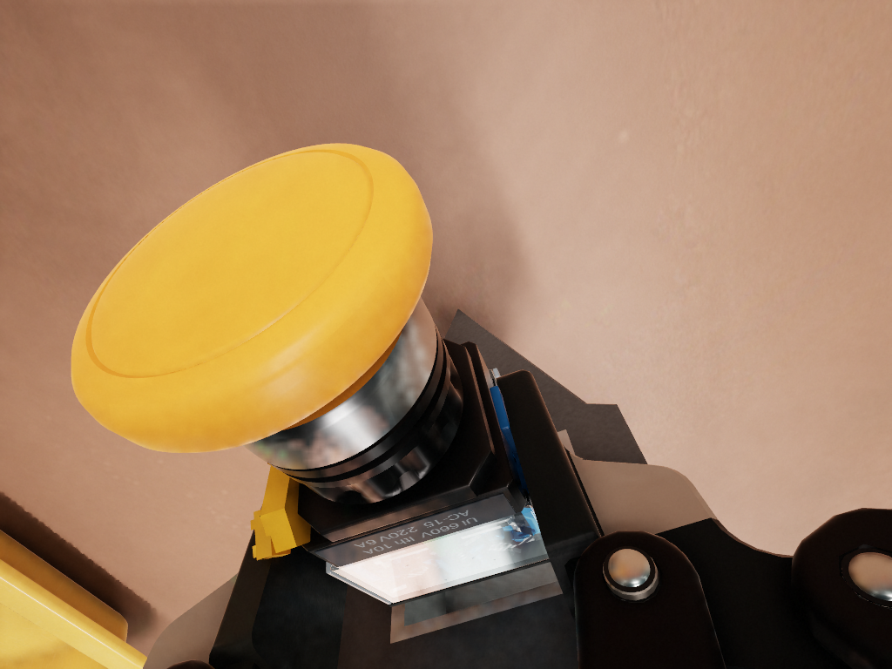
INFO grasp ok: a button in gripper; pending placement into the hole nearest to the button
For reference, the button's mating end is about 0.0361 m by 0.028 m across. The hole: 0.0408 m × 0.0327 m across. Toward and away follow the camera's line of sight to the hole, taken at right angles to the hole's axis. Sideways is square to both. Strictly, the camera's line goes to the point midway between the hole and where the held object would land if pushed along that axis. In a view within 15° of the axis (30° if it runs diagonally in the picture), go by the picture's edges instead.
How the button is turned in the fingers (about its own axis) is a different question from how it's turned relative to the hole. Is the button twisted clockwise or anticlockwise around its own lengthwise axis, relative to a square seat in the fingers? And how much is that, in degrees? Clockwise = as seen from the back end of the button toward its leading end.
clockwise, 1 degree
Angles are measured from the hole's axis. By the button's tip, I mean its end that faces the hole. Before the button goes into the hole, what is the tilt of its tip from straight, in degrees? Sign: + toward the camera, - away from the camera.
-15°
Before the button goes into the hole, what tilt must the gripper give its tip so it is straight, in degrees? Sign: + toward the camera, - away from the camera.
+15°
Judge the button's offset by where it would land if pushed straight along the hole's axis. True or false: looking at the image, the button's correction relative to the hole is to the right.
True
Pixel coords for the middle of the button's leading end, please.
(463, 513)
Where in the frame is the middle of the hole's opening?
(487, 525)
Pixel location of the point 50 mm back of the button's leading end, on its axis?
(355, 389)
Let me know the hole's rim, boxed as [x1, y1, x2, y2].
[404, 440, 598, 626]
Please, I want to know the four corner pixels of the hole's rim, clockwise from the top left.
(407, 494), (556, 440), (598, 568), (404, 626)
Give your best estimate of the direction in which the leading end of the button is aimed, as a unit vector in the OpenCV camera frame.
[0.33, 0.61, 0.72]
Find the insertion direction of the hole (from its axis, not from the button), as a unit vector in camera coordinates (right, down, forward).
[0.43, 0.75, 0.51]
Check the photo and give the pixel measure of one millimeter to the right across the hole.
4.6
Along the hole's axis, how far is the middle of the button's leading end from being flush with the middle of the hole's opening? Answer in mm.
7.6 mm
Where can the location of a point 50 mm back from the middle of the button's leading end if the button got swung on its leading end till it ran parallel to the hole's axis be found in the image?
(336, 340)
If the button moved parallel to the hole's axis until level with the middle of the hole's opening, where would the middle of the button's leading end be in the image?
(477, 533)
